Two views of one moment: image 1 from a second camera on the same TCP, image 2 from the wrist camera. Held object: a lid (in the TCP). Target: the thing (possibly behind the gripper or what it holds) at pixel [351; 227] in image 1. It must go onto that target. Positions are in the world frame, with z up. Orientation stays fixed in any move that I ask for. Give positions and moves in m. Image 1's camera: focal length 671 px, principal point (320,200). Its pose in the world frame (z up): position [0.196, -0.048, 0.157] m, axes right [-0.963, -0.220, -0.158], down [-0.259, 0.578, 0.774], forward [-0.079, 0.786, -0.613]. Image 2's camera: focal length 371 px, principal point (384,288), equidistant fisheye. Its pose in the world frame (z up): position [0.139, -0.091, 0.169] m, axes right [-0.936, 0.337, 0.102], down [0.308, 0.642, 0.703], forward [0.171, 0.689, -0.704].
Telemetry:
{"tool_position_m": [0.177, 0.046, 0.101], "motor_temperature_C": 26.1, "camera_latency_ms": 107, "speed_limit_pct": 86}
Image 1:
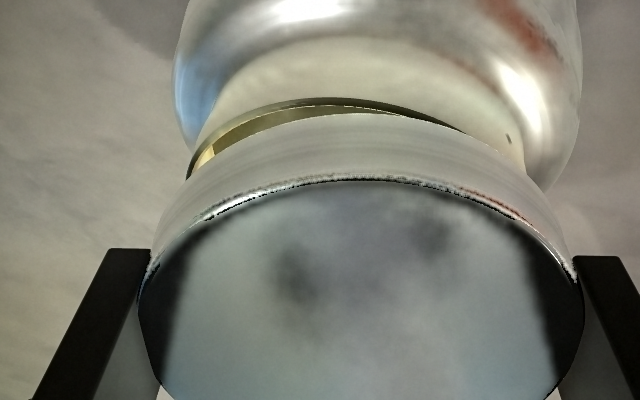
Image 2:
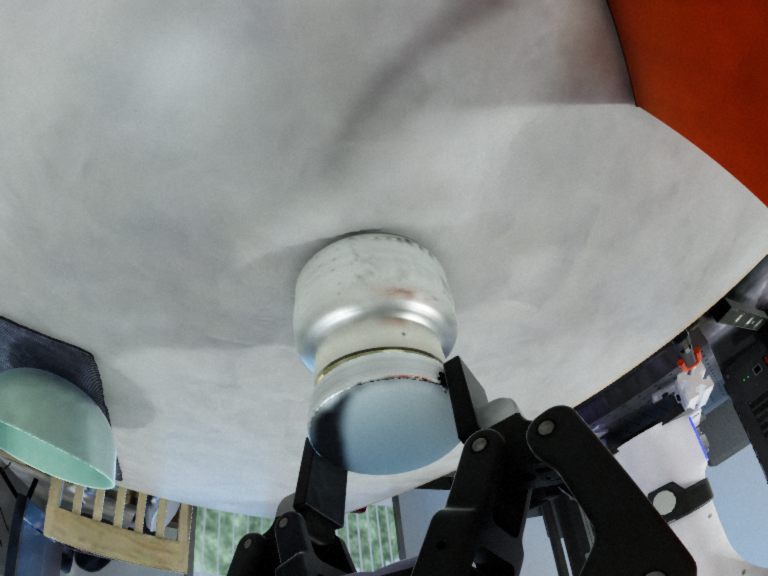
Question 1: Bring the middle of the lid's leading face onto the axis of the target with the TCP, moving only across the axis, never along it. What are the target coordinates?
[0.179, 0.049, 0.101]
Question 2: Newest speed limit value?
86%
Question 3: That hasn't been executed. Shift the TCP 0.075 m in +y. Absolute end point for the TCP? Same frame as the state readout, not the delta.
[0.177, 0.121, 0.101]
